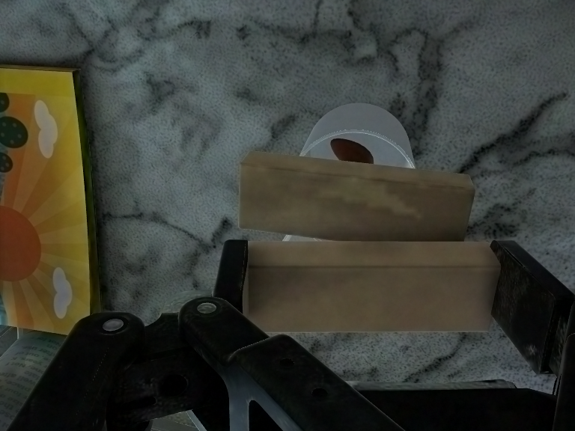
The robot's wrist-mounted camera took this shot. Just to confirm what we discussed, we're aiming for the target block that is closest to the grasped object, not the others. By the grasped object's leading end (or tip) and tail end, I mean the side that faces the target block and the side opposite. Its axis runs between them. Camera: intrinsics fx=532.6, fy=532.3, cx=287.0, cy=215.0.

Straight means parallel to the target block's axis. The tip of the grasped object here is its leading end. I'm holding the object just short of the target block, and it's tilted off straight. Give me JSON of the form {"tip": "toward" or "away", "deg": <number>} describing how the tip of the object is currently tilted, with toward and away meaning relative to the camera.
{"tip": "toward", "deg": 2.9}
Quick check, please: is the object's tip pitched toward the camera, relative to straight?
Yes
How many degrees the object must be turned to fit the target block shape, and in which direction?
2.3° clockwise
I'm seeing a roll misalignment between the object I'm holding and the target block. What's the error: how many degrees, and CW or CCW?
2.3° CCW
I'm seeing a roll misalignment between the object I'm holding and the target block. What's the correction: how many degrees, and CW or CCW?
2.3° CW
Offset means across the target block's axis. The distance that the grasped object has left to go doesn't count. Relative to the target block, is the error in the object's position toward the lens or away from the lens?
Away from the lens
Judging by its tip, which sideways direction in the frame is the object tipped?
Left
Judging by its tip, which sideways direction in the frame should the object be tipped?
Right
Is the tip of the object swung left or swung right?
It's swung left.
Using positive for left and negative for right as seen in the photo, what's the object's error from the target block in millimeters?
-6.1 mm
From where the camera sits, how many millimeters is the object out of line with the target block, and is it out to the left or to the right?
6.1 mm, to the right
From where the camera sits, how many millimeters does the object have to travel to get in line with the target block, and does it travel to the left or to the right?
6.1 mm, to the left
